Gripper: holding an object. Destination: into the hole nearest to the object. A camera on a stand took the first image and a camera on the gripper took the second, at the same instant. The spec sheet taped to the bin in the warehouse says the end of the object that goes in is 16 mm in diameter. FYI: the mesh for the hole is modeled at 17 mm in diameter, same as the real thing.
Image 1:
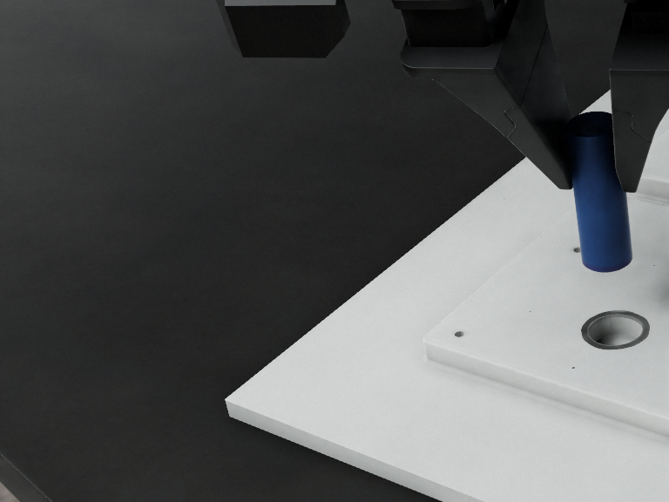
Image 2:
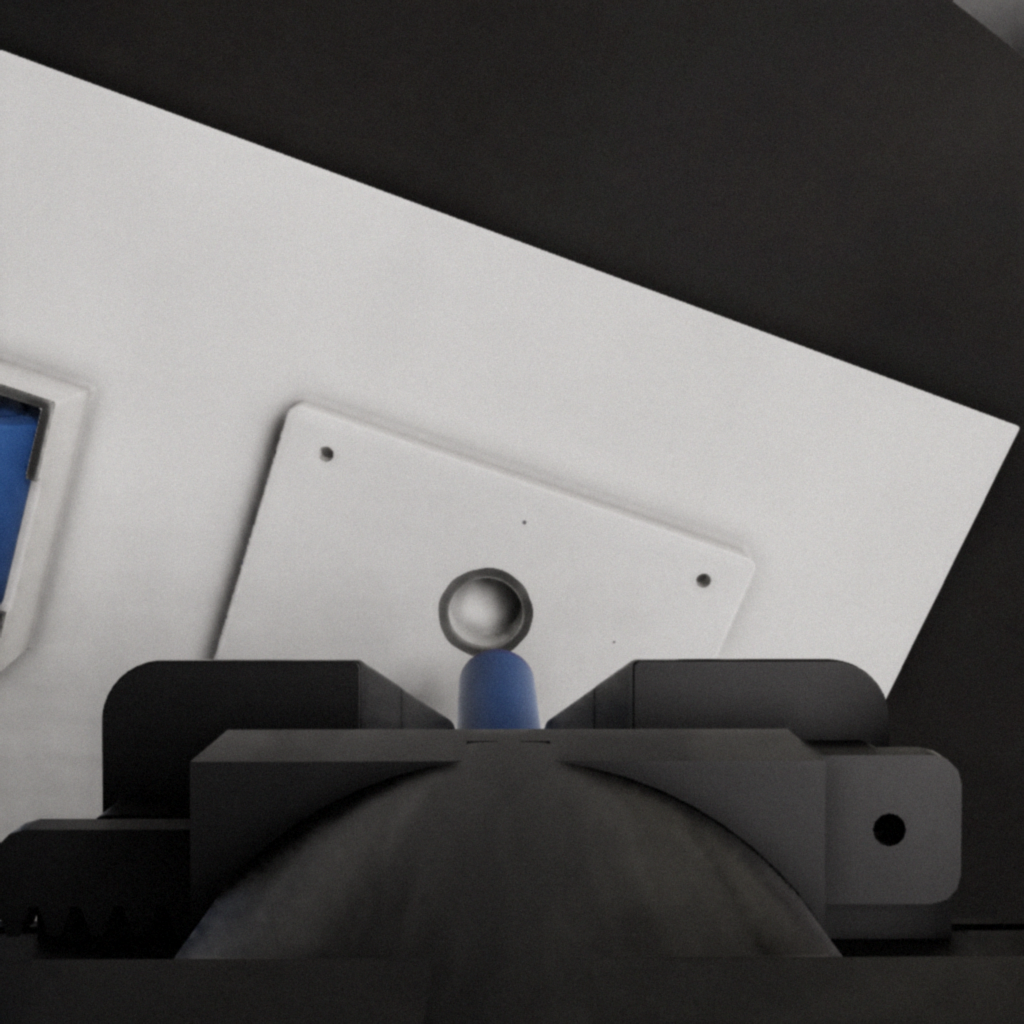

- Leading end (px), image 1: [607, 259]
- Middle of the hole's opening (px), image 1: [615, 329]
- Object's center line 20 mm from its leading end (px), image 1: [601, 205]
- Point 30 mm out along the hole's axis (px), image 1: [607, 250]
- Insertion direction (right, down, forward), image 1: [0.17, 0.85, 0.50]
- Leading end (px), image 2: [496, 683]
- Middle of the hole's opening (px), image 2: [485, 613]
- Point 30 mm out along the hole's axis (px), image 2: [485, 667]
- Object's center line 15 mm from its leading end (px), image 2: [497, 715]
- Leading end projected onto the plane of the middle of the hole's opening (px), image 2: [495, 642]
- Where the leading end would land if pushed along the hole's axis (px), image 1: [612, 316]

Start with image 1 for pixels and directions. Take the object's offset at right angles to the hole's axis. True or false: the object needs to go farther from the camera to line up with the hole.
False

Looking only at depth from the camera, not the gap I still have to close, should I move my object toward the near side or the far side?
Toward the near side.

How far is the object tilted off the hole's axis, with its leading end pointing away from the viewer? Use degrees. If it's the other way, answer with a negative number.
1

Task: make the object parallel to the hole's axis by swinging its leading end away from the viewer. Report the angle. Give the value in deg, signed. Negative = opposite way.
-1

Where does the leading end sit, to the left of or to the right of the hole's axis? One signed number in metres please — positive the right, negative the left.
-0.0005

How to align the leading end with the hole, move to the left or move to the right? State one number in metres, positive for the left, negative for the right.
-0.0005

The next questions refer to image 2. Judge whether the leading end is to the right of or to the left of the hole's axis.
Right
